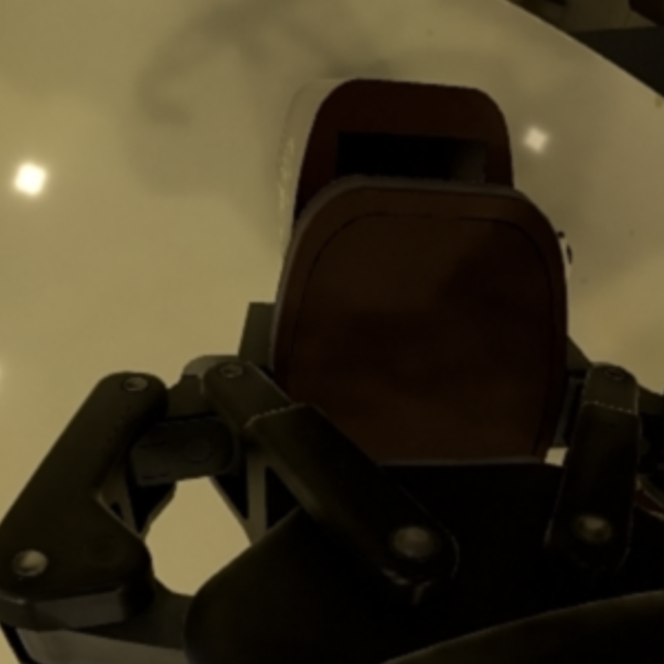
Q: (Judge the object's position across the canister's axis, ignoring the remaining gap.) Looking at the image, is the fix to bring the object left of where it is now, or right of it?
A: The fix is to bring it right.
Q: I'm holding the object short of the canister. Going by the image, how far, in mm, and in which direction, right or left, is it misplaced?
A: 5.2 mm, left
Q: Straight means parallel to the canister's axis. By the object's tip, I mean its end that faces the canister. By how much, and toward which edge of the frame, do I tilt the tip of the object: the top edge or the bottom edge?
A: 6° toward the top edge
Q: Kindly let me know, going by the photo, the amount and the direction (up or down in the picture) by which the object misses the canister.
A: Down, 24.4 mm
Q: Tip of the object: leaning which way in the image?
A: Right
